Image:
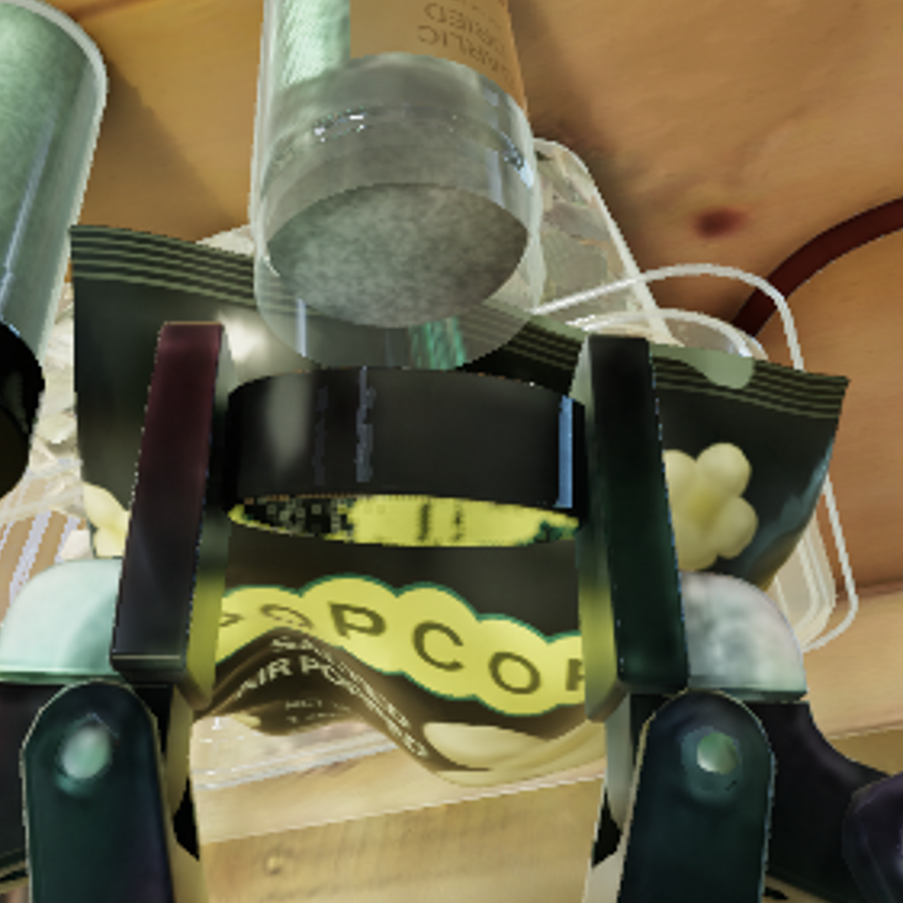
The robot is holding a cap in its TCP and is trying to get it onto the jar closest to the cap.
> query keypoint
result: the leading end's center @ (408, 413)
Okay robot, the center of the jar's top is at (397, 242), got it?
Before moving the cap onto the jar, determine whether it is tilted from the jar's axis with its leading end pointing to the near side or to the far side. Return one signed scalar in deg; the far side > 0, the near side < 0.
-23

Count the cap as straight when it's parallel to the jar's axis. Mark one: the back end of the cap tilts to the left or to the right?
left

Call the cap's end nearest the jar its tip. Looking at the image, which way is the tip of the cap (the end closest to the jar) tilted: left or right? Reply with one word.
right

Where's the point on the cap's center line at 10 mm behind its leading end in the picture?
(404, 497)

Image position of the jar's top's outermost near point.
(392, 144)

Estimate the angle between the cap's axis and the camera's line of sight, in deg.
78

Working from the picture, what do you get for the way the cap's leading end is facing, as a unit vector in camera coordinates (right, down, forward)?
[0.05, -0.90, 0.42]

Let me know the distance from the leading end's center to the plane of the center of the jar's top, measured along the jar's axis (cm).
2.83

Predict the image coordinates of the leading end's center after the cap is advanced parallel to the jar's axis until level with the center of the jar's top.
(399, 245)
